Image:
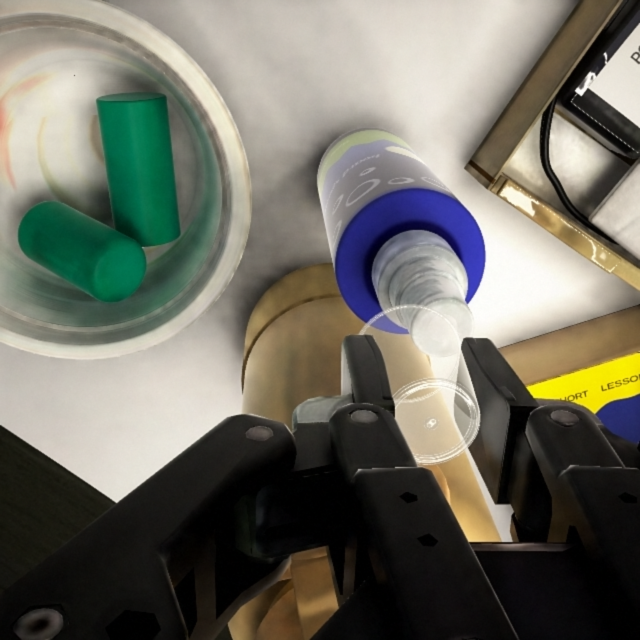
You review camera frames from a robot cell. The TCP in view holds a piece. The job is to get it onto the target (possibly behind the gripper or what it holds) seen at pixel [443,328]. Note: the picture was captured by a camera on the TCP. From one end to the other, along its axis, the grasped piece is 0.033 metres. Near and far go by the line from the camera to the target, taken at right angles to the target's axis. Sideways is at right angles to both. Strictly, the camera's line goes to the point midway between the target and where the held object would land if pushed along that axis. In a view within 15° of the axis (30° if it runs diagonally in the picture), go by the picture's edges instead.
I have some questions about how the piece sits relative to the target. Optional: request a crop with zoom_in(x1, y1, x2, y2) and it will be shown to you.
zoom_in(300, 270, 530, 500)
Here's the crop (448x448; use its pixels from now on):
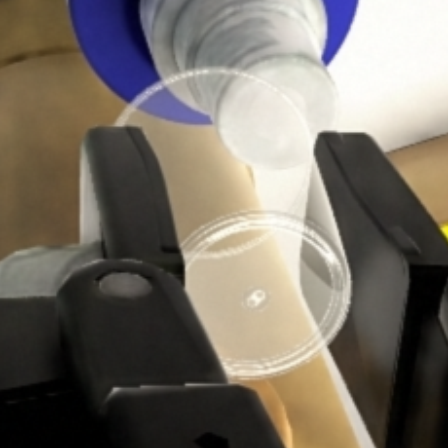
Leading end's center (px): (208, 164)
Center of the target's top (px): (278, 114)
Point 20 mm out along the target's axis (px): (311, 180)
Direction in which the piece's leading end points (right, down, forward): [-0.05, -0.40, 0.92]
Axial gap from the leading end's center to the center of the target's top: 12 mm
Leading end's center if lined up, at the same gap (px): (297, 153)
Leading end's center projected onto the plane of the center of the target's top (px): (194, 125)
